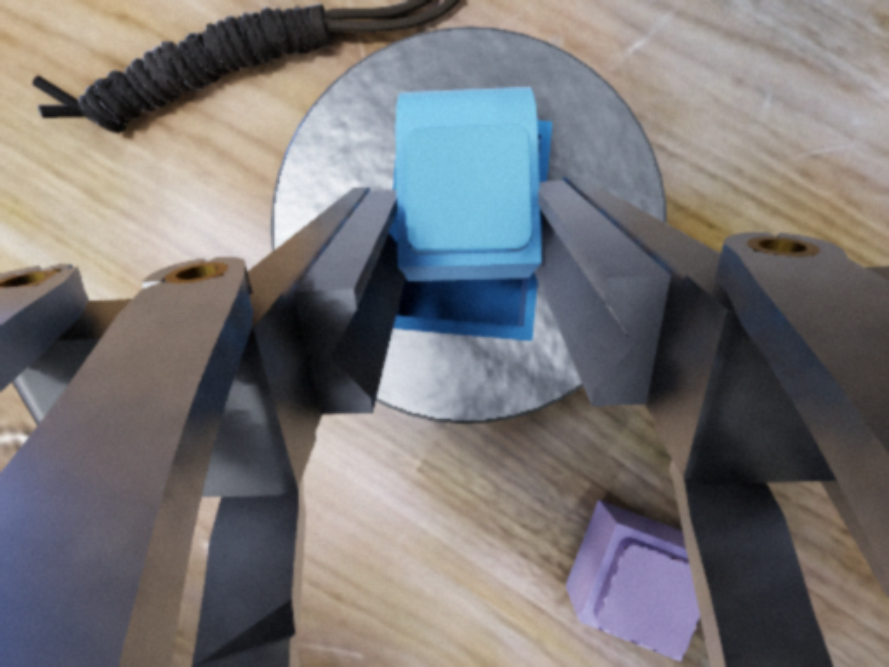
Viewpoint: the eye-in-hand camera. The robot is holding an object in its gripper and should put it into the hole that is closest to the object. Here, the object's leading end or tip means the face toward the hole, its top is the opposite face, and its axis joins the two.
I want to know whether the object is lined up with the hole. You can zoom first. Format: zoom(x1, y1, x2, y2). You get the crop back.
zoom(250, 0, 730, 480)
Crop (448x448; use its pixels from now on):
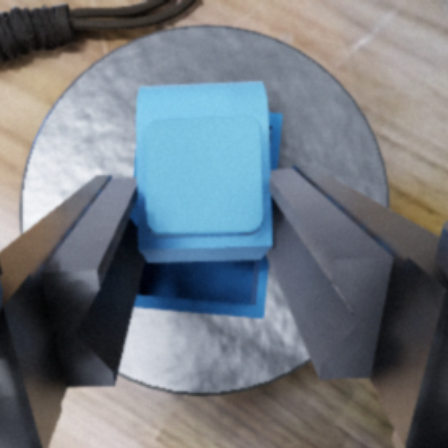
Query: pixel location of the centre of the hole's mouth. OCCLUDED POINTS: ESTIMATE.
(201, 210)
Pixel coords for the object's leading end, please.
(202, 177)
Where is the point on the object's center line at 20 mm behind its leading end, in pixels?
(202, 146)
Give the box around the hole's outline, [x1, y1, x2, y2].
[131, 117, 272, 305]
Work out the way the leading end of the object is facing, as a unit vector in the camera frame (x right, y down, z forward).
[0.04, 0.05, 1.00]
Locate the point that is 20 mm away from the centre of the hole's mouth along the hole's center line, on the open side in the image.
(201, 193)
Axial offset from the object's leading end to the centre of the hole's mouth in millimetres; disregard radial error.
Unclear from nearly end-on: about 5 to 19 mm. A look from the side would settle it.
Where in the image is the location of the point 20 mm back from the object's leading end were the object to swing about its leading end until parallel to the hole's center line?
(202, 151)
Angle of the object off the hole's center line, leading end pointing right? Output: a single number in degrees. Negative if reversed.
0
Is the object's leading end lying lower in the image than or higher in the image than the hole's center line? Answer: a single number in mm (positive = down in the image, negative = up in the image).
-8
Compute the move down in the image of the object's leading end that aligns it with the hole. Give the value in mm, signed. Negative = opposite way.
8
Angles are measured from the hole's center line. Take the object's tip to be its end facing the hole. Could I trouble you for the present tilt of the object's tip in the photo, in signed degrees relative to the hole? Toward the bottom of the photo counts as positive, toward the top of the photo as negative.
+3°
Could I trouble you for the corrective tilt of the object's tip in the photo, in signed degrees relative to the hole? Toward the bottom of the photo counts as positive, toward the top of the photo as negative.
-3°
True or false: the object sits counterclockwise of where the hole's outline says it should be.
True.
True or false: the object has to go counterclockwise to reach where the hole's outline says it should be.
False.
